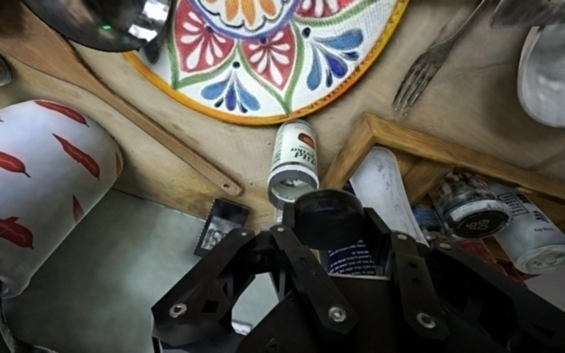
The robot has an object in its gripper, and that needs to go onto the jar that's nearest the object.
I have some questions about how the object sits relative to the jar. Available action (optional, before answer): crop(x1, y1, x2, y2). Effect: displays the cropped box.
crop(210, 40, 400, 230)
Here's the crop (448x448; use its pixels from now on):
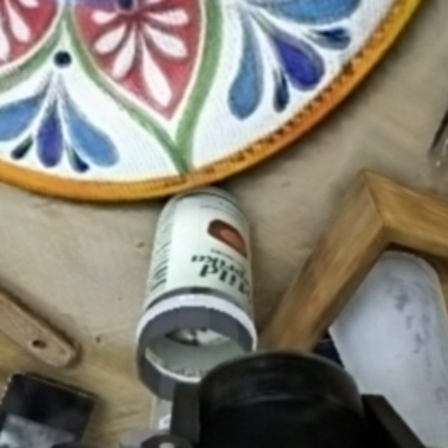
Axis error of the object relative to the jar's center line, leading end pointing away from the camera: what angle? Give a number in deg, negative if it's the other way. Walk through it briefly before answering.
If it were straight, the object would be seen about 51° from end-on
It's seen about 51° from end-on
Its tail end leans 51 - 51 = 0°
Final answer: 0
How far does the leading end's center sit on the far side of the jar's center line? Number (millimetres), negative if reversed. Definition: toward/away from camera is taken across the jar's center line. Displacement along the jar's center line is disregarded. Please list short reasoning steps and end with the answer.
Leading end at (273, 407), jar at (194, 369)
Gap along the axis ≈ 33.4 mm
Pushed straight on, it lands at (267, 333)
Its miss has a component of 35.0 px toward the camera
Scale that way ≈ 1.93 px/mm
Offset = 35.0 / 1.93 = 18.1 mm
Final answer: -18.1
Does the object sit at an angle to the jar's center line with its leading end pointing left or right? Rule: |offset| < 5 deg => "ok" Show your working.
Leading end at (273, 407)
10 mm back along its center line: (276, 433)
If it were straight, that would be at (276, 433)
The difference has a component of 0.5 px right
At about 3.44 px/mm, that's 0.5 / 3.44 = 0.1 mm
Its tail end leans asin(0.1 / 10) = 1° that way, so its leading end points left
Final answer: ok
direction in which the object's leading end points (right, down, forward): [0.06, -0.66, 0.75]
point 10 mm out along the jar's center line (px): (193, 389)
